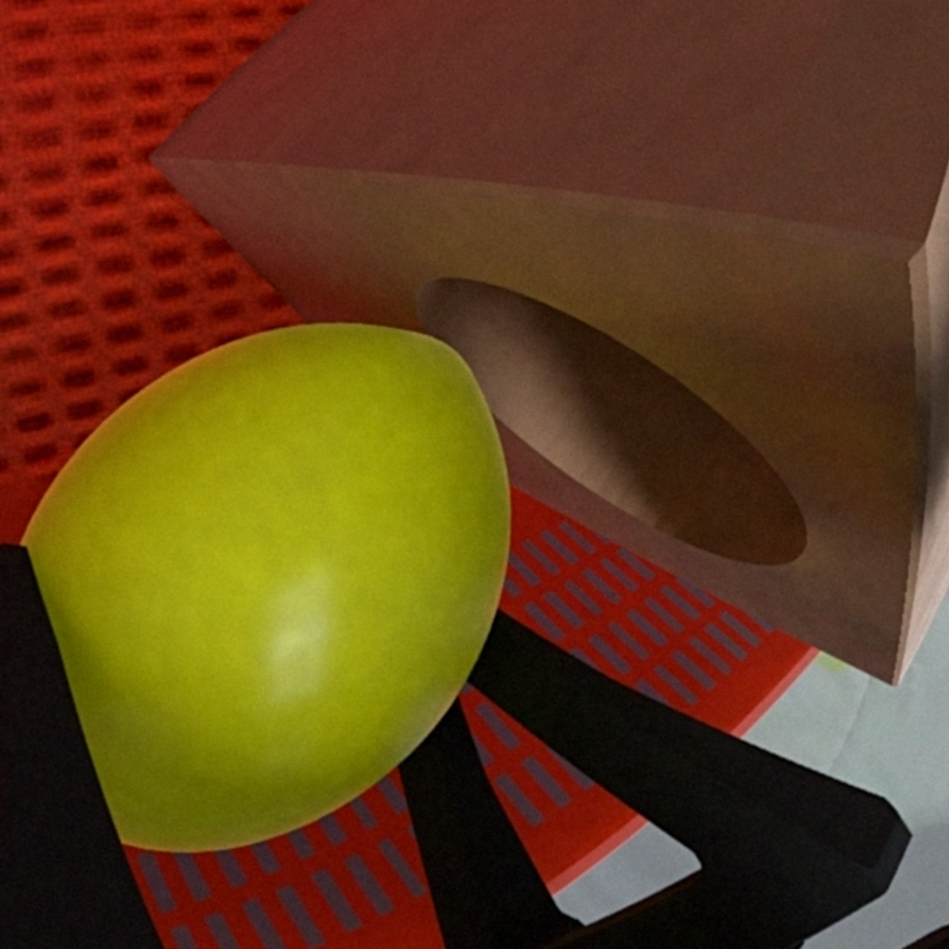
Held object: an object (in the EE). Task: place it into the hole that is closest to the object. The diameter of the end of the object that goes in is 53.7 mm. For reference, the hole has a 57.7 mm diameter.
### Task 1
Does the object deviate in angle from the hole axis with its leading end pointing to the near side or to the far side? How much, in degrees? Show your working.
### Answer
Leading end at (450, 349)
50 mm back along its center line: (197, 655)
If it were straight, that would be at (193, 656)
The difference has a component of 3.3 px to the far side
At about 2.59 px/mm, that's 3.3 / 2.59 = 1.3 mm
Its rear end leans asin(1.3 / 50) = 1° that way, so its leading end points to the near side
Final answer: near side, 1°
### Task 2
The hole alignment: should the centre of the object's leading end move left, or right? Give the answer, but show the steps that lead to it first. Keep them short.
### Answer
Leading end at (450, 349), hole at (599, 437)
Gap along the axis ≈ 2.2 mm
Pushed straight in, it lands at (461, 336)
Its miss has a component of 172.4 px left
Scale that way ≈ 7.98 px/mm
Offset = 172.4 / 7.98 = 21.6 mm
Final answer: right
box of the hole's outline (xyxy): [416, 277, 807, 565]
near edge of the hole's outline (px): (684, 384)
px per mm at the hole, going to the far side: 2.4
